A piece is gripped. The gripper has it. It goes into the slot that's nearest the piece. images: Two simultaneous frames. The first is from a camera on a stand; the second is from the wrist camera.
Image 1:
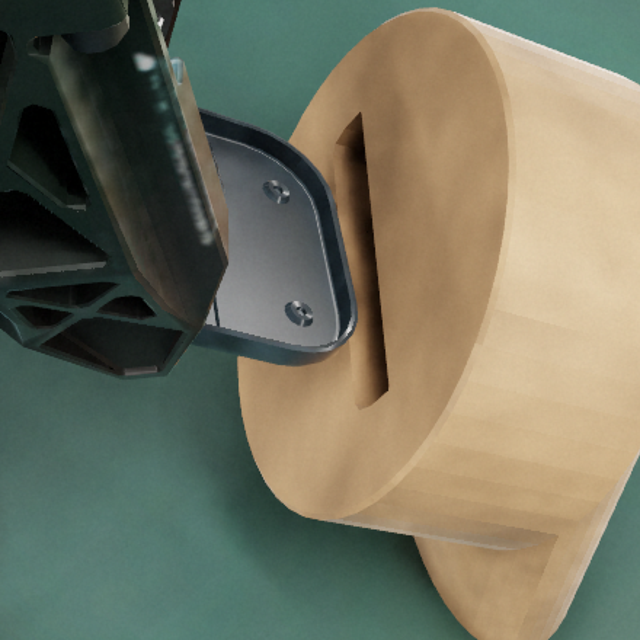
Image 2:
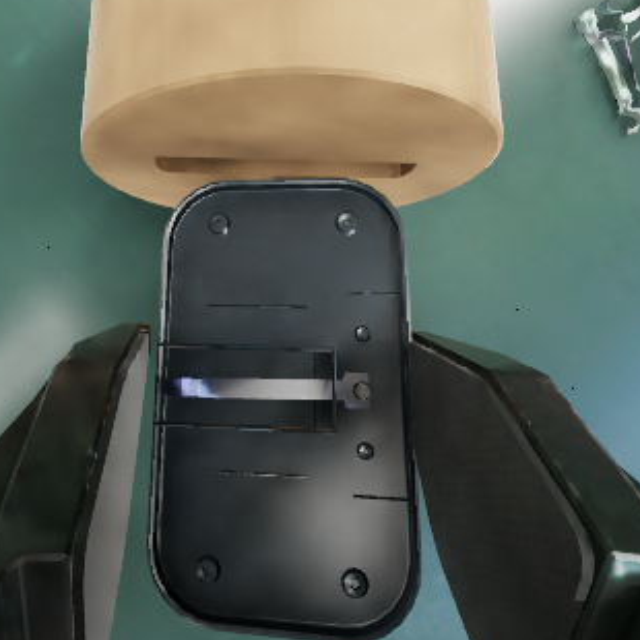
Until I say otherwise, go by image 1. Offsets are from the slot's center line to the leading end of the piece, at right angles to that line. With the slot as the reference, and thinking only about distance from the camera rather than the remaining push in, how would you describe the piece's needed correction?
Closer to the camera
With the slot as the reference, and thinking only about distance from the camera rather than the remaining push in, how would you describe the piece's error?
Further from the camera than the target
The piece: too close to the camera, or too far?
Too far
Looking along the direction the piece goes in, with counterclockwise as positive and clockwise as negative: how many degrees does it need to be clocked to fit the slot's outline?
-10°
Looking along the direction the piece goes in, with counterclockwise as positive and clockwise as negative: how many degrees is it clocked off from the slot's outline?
10°
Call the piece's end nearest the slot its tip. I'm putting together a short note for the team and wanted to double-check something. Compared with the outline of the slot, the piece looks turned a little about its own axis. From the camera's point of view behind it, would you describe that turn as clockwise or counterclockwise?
Counterclockwise
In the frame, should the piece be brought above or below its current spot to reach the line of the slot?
Above
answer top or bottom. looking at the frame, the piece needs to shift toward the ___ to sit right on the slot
top
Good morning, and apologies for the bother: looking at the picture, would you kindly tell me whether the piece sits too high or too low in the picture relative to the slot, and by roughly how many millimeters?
Too low, by 1 mm
